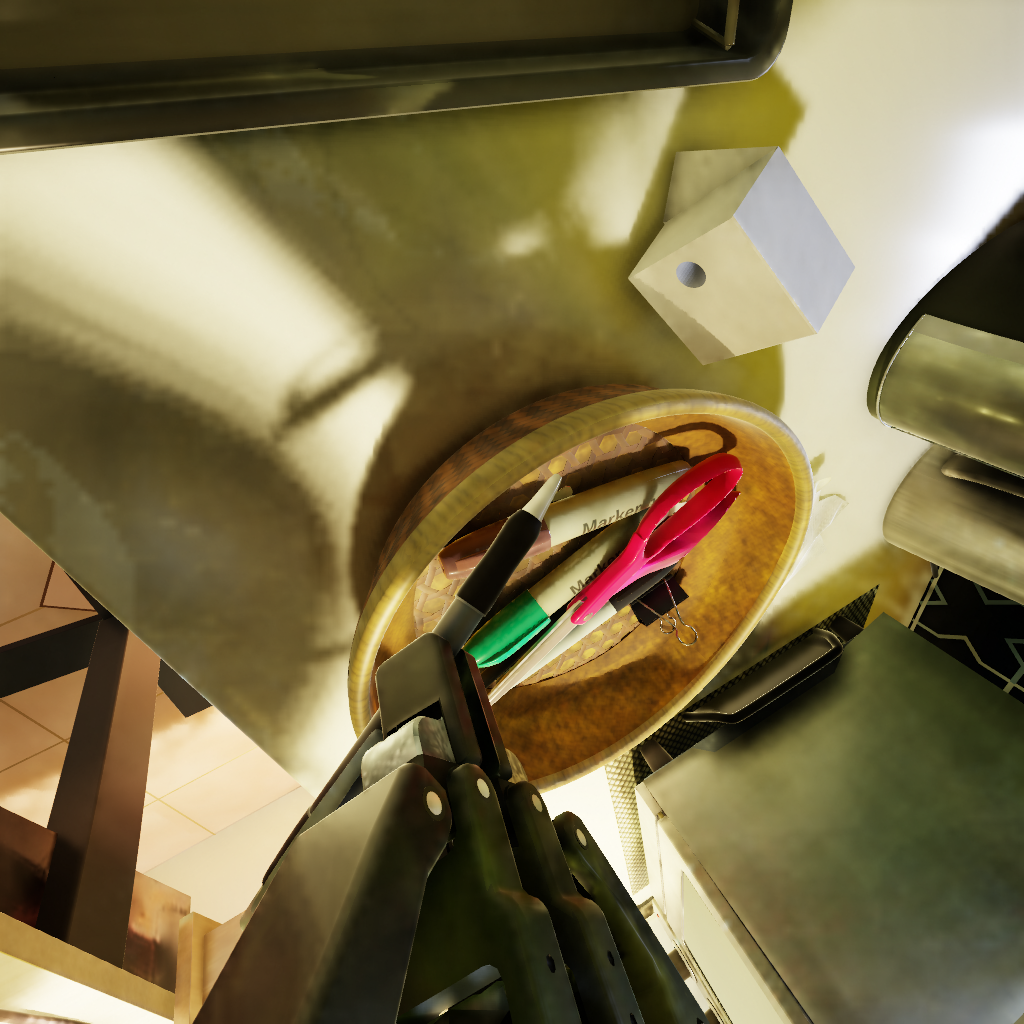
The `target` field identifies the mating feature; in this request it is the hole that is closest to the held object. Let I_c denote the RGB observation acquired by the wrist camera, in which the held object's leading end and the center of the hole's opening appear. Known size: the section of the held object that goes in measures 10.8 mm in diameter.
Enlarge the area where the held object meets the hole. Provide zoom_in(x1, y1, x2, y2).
zoom_in(300, 140, 870, 710)
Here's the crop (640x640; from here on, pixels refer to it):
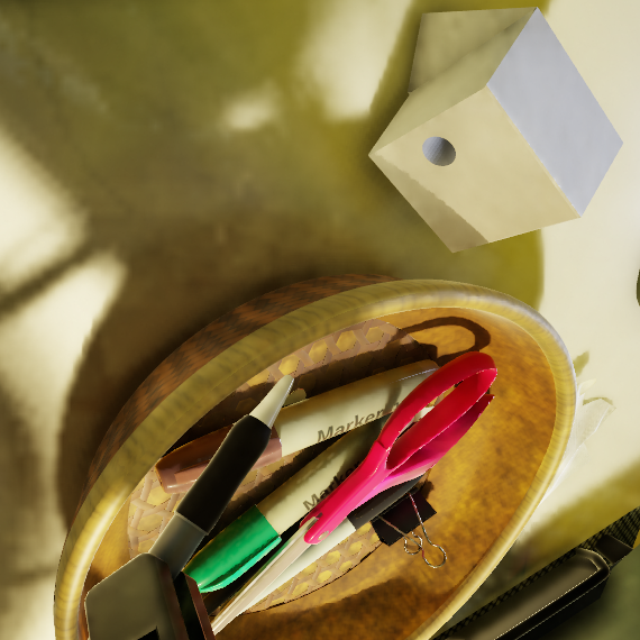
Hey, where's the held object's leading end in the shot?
(290, 377)
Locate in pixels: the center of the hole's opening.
(438, 151)
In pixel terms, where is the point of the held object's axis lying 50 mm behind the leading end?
(187, 528)
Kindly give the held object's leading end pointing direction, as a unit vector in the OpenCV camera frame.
[0.56, -0.80, 0.21]
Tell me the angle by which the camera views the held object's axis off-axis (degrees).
72°
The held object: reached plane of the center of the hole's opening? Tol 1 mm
no
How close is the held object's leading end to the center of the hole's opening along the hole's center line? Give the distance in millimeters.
93 mm
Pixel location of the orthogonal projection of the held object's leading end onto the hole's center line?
(286, 382)
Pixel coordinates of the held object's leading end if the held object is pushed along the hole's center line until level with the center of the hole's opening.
(447, 138)
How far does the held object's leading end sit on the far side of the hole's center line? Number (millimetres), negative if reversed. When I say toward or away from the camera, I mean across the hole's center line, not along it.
-6
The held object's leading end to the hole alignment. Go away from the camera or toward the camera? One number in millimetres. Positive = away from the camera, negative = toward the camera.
6
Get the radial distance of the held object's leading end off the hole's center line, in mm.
6 mm
